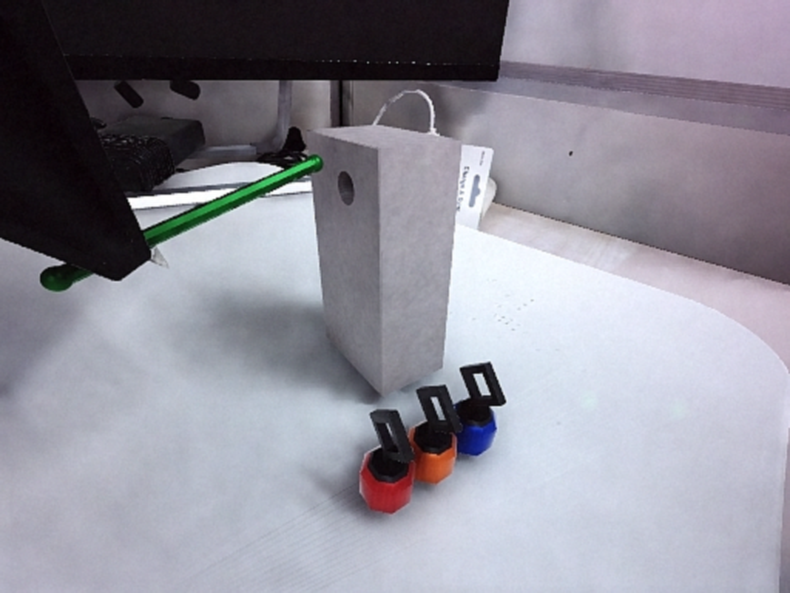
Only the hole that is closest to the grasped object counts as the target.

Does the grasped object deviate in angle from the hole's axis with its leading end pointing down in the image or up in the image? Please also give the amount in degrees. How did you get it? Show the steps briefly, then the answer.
Leading end at [321, 160]
50 mm back along its center line: [172, 227]
If it were straight, that would be at [142, 180]
The difference has a component of 50.3 px down in the image
At about 4.25 px/mm, that's 50.3 / 4.25 = 11.8 mm
Its rear end leans asin(11.8 / 50) = 14° that way, so its leading end points up in the image
Final answer: up, 14°

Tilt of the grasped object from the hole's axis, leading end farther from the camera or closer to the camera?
farther

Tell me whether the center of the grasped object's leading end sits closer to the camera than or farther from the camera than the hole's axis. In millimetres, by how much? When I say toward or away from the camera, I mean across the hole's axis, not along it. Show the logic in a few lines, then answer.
Leading end at [321, 160], hole at [345, 188]
Gap along the axis ≈ 6.2 mm
Pushed straight in, it lands at [338, 158]
Its miss has a component of 2.7 px farther from the camera
Scale that way ≈ 1.38 px/mm
Offset = 2.7 / 1.38 = 2.0 mm
Final answer: farther, 2.0 mm
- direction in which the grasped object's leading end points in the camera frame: [0.62, -0.53, 0.58]
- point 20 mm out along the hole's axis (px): [288, 197]
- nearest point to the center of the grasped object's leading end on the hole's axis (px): [328, 191]
